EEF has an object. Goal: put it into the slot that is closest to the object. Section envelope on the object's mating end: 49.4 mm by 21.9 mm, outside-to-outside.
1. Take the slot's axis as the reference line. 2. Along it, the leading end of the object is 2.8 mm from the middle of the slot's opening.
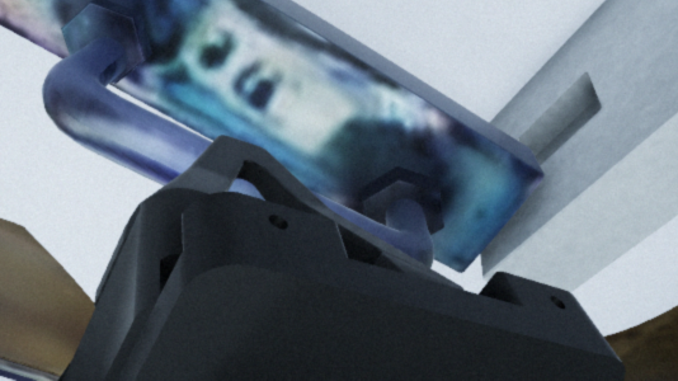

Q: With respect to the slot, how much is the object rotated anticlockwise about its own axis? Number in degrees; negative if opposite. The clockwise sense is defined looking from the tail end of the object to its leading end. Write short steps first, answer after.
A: Across its leading end, its midline runs from (461, 259) to (540, 162)
Matched to the slot, that would run from (460, 250) to (542, 170)
So it's rolled about 13° anticlockwise
=> +13
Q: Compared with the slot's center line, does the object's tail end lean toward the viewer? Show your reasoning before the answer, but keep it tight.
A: If it were straight, the object would be seen about 60° from end-on
It's seen about 66° from end-on
Its tail end leans 66 - 60 = 6° away from the viewer, so its leading end points toward the viewer
=> no
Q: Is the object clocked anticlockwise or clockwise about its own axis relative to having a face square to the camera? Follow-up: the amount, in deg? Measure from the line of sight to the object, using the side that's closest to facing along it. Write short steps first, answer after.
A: Across its leading end, its midline runs from (461, 259) to (540, 162)
Square to the camera, that would run from (466, 269) to (532, 155)
So it's rolled about 21° clockwise
=> clockwise, 21 degrees
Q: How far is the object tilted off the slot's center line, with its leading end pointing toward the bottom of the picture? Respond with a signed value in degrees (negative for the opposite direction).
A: +1
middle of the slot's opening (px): (543, 137)
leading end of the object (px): (499, 212)
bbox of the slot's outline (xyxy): [495, 70, 602, 200]
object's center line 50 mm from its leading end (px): (383, 148)
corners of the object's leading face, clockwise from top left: (533, 149), (547, 176), (464, 276), (457, 243)
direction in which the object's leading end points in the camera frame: [0.87, 0.47, 0.14]
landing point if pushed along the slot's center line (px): (505, 215)
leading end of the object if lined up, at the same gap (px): (537, 133)
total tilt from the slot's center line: 6 degrees
